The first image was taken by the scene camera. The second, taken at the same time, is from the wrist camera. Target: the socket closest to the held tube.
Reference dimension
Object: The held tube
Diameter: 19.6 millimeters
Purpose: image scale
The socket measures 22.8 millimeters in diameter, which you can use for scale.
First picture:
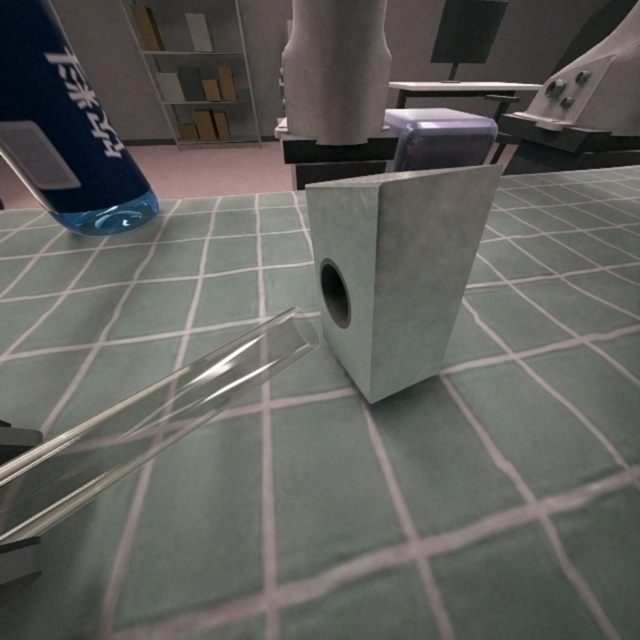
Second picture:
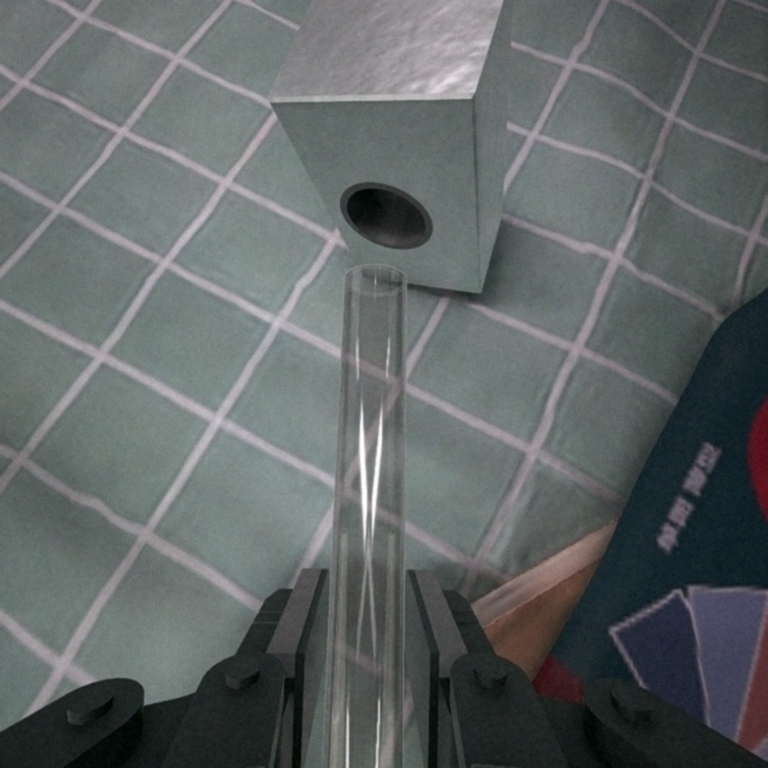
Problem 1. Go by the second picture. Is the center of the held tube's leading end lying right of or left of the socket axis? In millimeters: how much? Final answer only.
2.7 mm right
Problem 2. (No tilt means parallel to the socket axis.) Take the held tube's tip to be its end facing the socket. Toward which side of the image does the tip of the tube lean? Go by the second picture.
Left
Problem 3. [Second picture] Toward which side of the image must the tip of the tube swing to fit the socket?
Right
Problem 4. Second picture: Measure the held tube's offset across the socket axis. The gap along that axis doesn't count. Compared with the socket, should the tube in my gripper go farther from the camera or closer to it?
It should go closer to the camera.
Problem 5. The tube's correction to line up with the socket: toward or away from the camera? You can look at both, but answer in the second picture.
Toward
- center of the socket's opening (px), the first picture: (333, 294)
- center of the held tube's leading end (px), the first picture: (305, 327)
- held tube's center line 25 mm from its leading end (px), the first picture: (248, 361)
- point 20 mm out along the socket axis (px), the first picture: (281, 309)
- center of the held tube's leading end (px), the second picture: (375, 279)
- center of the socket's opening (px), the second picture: (385, 219)
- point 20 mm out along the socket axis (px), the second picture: (364, 282)
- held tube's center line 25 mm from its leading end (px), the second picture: (373, 358)
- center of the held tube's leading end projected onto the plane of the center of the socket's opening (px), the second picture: (386, 246)
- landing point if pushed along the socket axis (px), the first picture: (332, 318)
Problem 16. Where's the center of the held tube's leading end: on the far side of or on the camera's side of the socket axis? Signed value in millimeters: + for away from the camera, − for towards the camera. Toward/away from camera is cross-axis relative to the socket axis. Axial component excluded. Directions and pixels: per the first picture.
9.4
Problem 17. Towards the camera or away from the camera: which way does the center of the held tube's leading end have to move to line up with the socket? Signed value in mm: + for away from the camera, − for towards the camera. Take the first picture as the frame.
-9.4
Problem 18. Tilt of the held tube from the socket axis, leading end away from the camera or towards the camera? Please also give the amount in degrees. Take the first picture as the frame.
10° away
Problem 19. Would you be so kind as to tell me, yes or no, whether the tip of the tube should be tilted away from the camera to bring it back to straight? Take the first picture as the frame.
No
